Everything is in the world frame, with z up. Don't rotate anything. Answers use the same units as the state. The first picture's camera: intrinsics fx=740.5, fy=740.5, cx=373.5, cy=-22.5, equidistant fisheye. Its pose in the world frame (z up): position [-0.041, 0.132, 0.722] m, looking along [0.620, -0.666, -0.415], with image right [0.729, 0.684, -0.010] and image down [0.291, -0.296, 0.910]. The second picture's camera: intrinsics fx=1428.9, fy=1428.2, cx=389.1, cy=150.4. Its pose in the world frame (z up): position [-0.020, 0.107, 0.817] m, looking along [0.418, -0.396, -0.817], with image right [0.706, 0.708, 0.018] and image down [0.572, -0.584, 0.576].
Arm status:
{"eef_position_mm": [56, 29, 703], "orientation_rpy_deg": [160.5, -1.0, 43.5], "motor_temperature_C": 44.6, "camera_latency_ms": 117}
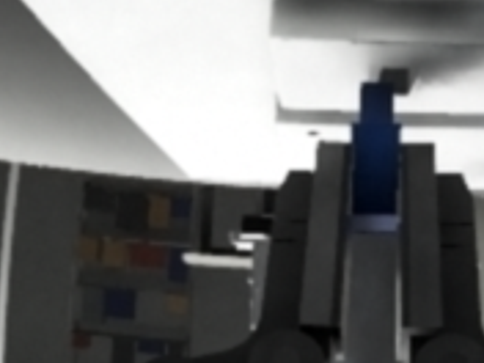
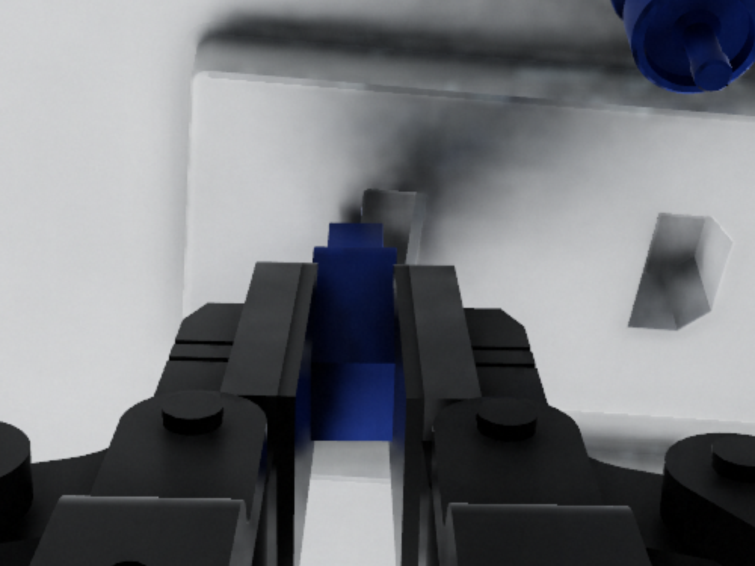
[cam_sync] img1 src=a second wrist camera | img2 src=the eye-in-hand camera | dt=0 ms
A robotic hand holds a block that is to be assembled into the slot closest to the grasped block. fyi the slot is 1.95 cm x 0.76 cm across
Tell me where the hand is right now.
[56, 29, 703]

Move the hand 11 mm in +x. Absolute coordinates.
[67, 29, 703]
